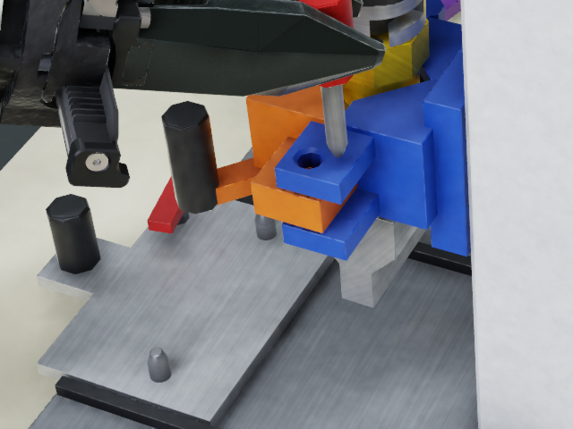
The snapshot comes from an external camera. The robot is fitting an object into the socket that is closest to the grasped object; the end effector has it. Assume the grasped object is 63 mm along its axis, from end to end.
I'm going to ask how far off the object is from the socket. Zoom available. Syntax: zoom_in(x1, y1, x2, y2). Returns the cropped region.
zoom_in(280, 30, 420, 170)
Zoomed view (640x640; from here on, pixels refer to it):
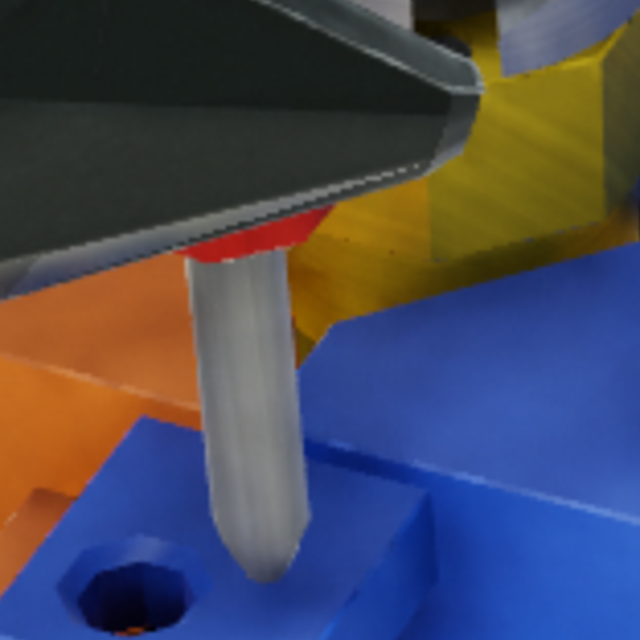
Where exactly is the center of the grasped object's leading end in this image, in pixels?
(266, 572)
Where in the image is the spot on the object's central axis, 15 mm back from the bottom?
(249, 402)
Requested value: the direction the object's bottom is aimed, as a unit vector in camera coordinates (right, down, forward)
[0.09, 0.71, 0.70]
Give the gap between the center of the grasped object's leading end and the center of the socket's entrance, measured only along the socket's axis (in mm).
1
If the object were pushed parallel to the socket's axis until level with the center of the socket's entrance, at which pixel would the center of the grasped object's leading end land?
(267, 585)
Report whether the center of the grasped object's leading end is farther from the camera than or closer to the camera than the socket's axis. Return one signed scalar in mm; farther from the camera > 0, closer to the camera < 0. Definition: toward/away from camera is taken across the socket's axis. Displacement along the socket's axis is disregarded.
-1
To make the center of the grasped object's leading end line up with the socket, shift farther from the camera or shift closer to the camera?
farther
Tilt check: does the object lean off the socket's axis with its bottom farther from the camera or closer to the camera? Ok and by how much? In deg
3° farther
